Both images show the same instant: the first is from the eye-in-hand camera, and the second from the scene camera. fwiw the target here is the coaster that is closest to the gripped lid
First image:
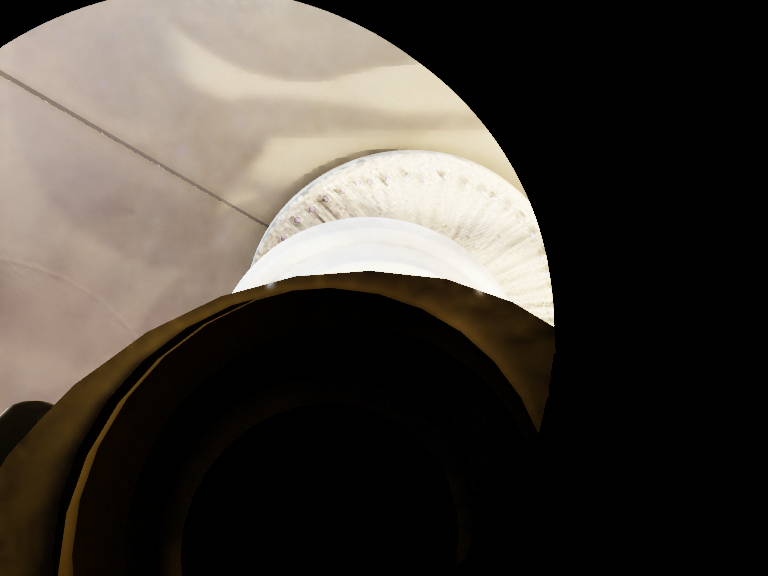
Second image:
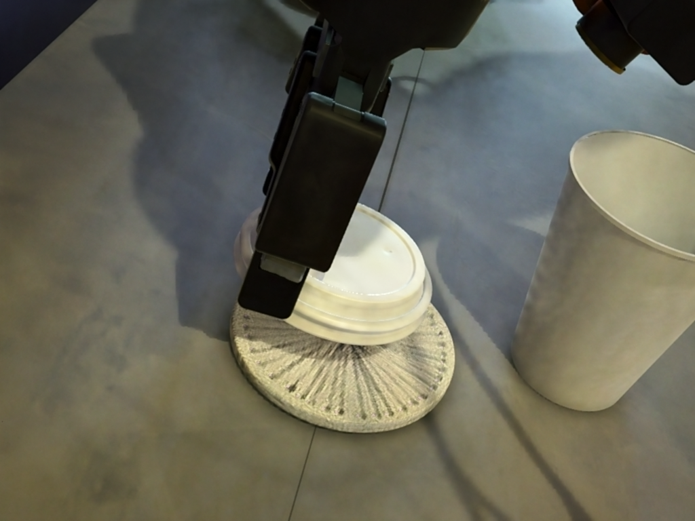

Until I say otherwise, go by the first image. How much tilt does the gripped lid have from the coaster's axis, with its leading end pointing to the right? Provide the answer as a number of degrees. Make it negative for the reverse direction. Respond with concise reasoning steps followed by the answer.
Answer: Leading end at (369, 371)
10 mm back along its center line: (370, 386)
If it were straight, that would be at (371, 390)
The difference has a component of 0.7 px to the left
At about 3.61 px/mm, that's 0.7 / 3.61 = 0.2 mm
Its rear end leans asin(0.2 / 10) = 1° that way, so its leading end points to the right
=> 1
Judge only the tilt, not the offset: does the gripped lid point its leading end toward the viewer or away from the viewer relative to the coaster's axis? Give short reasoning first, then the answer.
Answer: If it were straight, the gripped lid would be seen about 31° from end-on
It's seen about 24° from end-on
Its rear end leans 31 - 24 = 7° toward the viewer, so its leading end points away from the viewer
=> away
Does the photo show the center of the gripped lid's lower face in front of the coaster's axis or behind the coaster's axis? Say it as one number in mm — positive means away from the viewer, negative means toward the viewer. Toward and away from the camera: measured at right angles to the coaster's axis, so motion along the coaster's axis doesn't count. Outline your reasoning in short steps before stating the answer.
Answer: The first image: leading end at (369, 371), coaster at (408, 315)
The second image: leading end at (332, 273), coaster at (345, 330)
Let g be the gap along the axis, d the offset away from the first image's camera, and s the offset to the right in the first image
s ≈ -15.5 mm
In the first image it looks 12.3 mm out along the axis: 0.45 g + 0.89 d + 0.08 s = 12.3
In the second image it looks 22.1 mm out along the axis: 0.72 g - 0.51 d - 0.47 s = 22.1
Solving: g = 23.1 mm, d = 3.5 mm
=> 3.5
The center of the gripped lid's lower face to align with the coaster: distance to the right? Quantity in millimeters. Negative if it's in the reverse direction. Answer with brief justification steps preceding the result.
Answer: Leading end at (369, 371), coaster at (408, 315)
Gap along the axis ≈ 23.0 mm
Pushed straight on, it lands at (363, 335)
Its miss has a component of 47.7 px to the left
Scale that way ≈ 3.08 px/mm
Offset = 47.7 / 3.08 = 15.5 mm
=> 15.5
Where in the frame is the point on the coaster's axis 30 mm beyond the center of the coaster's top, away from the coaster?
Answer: (422, 361)
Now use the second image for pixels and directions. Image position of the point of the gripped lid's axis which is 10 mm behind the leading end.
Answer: (339, 256)
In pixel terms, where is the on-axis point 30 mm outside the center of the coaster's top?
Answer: (361, 283)
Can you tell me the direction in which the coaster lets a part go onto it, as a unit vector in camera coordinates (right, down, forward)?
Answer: [-0.24, 0.73, 0.64]
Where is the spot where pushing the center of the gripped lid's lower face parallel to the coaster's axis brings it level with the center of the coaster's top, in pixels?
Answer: (321, 309)
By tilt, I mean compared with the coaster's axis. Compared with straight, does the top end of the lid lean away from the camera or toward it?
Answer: away
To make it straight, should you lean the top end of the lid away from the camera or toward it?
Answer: toward
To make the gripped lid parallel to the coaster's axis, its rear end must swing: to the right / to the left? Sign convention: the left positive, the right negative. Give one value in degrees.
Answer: 4
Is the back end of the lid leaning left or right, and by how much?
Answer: Right, 4°
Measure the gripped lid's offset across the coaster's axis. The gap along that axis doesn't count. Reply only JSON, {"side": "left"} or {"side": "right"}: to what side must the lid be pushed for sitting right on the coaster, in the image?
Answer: {"side": "right"}
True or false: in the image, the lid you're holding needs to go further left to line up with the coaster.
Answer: False
